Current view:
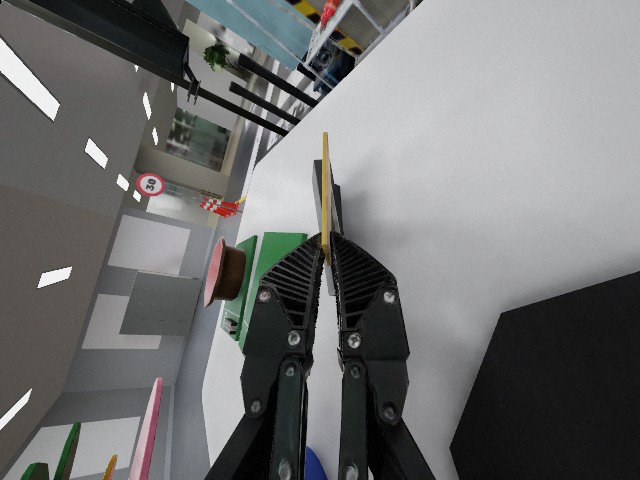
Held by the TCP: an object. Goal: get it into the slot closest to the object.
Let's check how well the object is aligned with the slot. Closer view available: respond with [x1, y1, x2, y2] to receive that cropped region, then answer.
[230, 120, 420, 310]
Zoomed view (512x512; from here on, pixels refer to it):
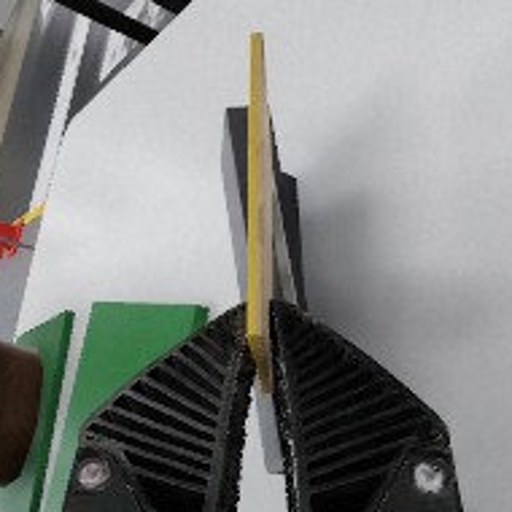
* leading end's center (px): (267,268)
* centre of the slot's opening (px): (279,273)
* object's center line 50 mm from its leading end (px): (255,170)
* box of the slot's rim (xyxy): [251, 164, 312, 400]
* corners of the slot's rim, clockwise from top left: (251,165), (270,164), (312,398), (291,400)
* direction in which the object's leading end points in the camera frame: [0.08, 0.33, 0.94]
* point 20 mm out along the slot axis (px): (291,239)
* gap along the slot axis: 4.3 mm
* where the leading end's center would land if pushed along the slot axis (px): (265,275)

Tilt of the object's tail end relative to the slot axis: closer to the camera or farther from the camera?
closer

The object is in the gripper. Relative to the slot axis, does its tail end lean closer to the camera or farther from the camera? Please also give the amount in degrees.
closer, 5°

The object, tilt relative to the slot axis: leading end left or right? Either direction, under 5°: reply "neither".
right

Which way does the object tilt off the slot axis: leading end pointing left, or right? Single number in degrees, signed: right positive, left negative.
+9

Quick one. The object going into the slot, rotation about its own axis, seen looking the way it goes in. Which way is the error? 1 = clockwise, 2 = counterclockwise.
1

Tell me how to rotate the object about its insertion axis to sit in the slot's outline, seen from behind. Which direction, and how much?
Counterclockwise, 9 degrees

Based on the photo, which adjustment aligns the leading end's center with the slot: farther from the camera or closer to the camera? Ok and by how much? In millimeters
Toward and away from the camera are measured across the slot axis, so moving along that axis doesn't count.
farther, 1.9 mm

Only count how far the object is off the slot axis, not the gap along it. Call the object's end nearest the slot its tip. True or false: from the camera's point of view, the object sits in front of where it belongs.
True
